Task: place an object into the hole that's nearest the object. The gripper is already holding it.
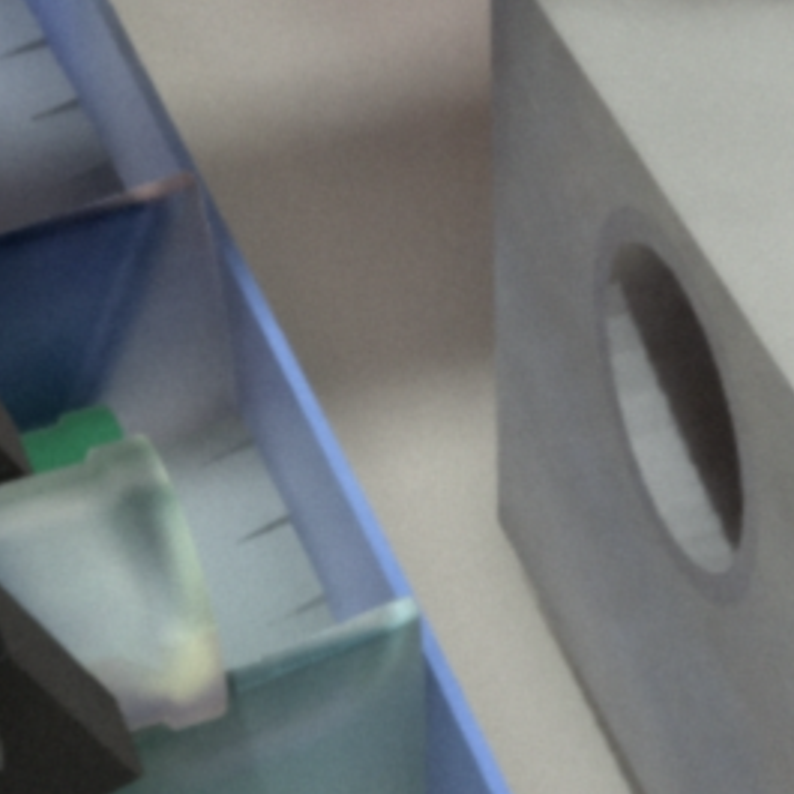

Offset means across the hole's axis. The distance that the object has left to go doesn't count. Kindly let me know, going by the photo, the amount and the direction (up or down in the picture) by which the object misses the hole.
Down, 2 mm
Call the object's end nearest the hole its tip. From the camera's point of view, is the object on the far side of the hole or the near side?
The far side
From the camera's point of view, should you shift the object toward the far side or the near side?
The near side
